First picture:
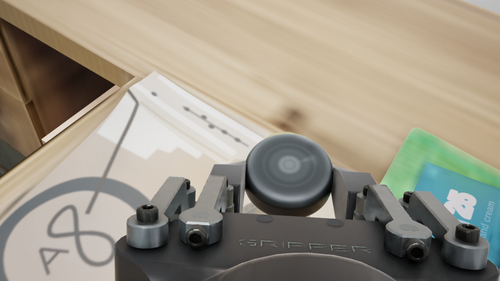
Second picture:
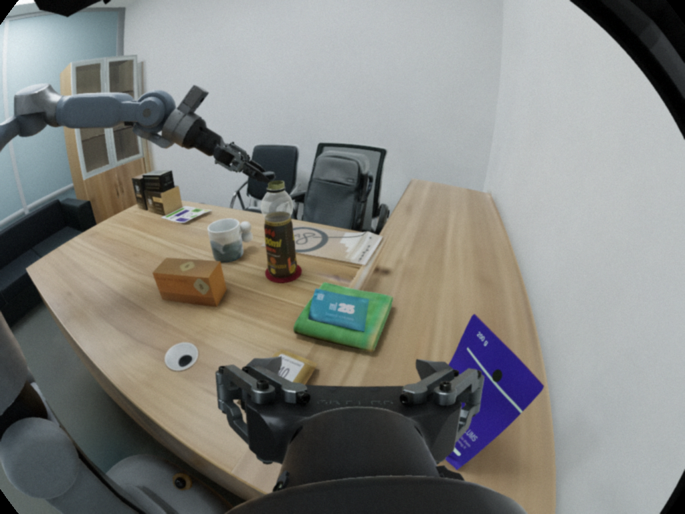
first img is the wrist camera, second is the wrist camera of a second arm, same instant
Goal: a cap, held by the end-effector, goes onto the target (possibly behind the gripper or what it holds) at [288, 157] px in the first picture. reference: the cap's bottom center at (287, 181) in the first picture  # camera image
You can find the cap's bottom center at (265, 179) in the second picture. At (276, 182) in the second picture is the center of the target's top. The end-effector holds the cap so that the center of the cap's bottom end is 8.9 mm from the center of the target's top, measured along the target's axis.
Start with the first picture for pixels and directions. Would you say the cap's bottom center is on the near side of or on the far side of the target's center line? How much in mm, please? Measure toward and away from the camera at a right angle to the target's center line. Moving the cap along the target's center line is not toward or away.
near side, 21.8 mm

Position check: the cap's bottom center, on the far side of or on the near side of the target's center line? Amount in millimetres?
near side, 21.8 mm

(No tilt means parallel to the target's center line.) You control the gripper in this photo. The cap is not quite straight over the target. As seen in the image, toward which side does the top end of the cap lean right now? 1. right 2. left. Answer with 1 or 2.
2

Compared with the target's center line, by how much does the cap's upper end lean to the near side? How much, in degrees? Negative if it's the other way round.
2.8

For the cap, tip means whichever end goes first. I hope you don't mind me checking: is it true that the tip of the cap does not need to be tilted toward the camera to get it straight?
No
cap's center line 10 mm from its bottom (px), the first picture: (288, 169)
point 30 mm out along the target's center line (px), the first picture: (296, 116)
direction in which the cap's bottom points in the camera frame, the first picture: [0.00, 0.63, 0.78]
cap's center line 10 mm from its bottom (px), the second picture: (265, 174)
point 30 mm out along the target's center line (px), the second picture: (275, 169)
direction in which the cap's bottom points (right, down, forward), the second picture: [0.02, 0.88, 0.47]
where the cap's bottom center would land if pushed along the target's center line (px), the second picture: (266, 183)
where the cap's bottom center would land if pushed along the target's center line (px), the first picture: (285, 192)
